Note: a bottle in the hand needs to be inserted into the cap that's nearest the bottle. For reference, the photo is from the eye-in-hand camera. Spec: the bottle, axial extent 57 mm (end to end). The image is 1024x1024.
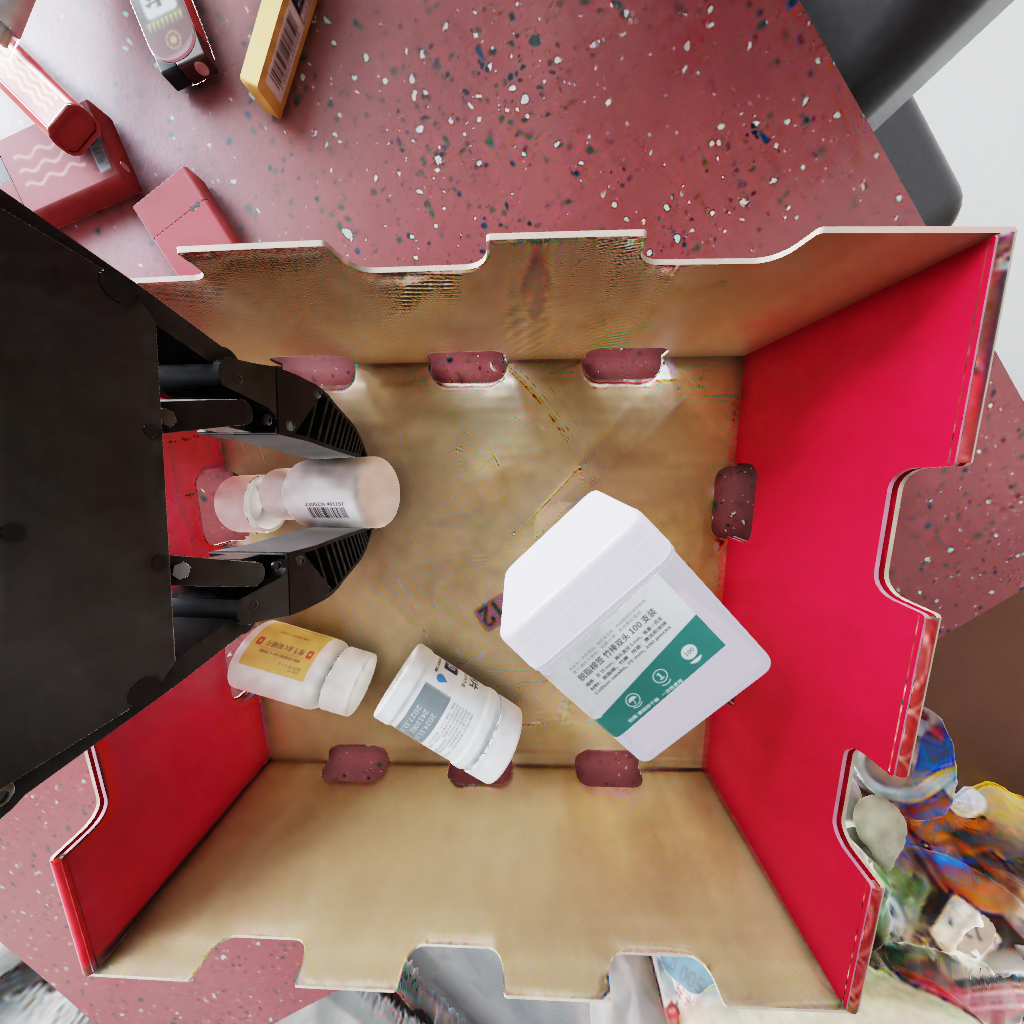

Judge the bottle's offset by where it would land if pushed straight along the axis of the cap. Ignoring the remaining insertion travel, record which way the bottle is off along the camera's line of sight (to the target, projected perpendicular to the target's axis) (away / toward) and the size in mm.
Toward, 3.0 mm
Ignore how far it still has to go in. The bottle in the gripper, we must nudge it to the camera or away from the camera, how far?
Away from the camera, 3.0 mm.
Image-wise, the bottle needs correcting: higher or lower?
Lower
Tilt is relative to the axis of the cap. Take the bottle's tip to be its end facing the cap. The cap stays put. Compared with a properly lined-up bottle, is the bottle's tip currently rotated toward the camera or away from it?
The tip is rotated 12° away from the camera.
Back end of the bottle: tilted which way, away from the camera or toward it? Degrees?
Toward the camera, 12°
